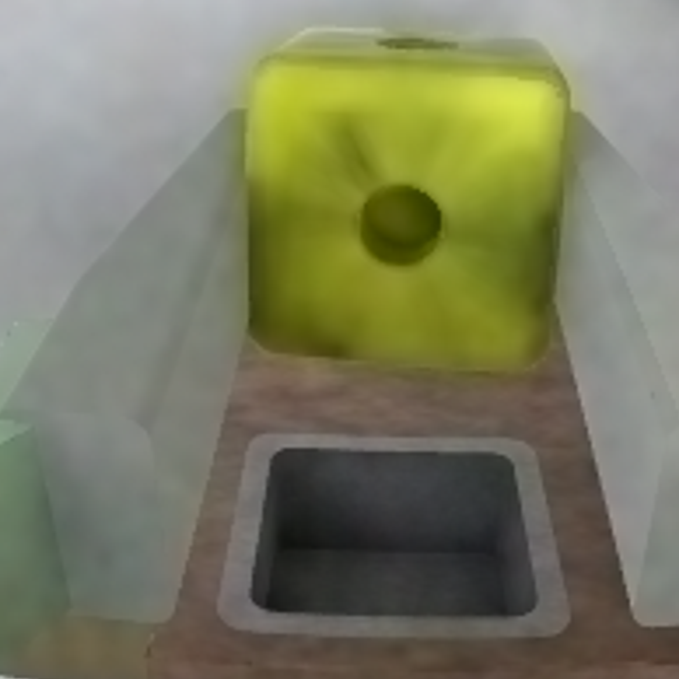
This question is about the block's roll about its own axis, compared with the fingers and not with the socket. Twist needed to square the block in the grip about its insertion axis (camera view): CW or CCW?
CCW

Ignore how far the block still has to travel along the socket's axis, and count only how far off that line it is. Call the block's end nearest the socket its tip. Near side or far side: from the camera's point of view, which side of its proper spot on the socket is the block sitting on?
Far side

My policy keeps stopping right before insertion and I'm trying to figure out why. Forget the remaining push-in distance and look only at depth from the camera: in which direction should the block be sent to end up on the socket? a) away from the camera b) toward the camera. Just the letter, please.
b

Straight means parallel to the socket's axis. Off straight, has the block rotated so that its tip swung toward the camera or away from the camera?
Toward the camera

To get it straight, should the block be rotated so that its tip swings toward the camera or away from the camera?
Away from the camera

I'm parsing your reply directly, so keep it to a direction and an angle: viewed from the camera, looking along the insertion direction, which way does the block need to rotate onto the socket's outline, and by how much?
counterclockwise 5°

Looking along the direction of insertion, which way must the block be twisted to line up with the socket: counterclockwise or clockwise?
counterclockwise

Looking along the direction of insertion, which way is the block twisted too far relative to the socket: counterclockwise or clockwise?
clockwise
